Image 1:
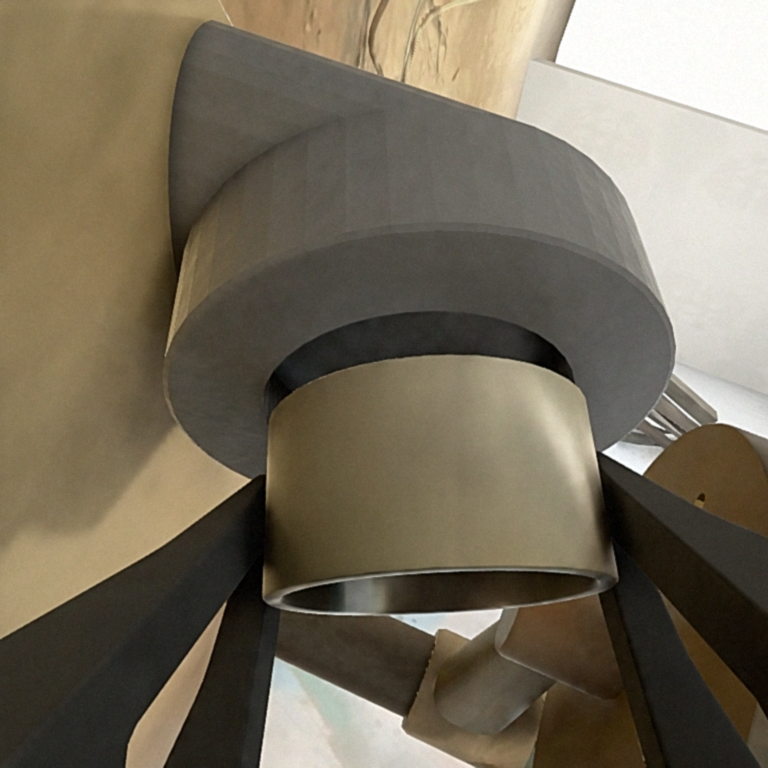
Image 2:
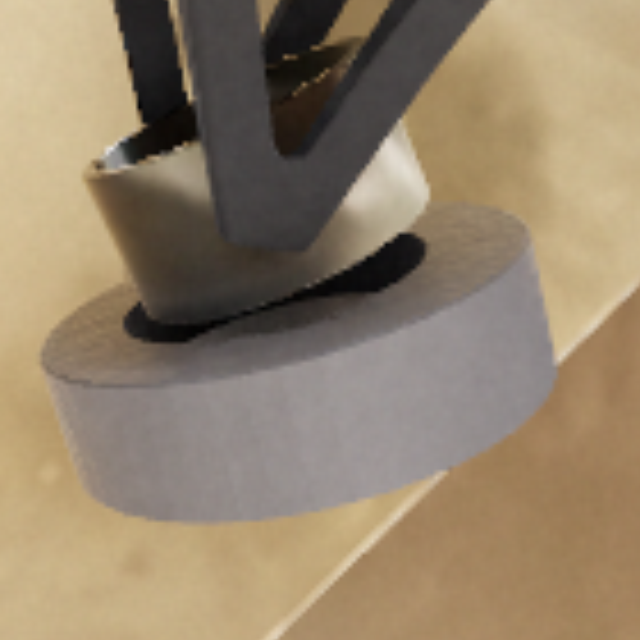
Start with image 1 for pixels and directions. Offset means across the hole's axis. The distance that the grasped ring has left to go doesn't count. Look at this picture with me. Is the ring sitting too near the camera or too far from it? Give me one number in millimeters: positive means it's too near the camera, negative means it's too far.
+4 mm
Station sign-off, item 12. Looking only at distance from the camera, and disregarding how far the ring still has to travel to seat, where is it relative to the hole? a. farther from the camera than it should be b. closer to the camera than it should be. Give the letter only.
b
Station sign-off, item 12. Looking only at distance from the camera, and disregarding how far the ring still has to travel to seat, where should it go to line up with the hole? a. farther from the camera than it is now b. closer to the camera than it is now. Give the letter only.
a
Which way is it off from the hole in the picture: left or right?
Right
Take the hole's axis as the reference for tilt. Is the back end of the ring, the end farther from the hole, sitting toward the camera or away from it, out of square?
Away from it
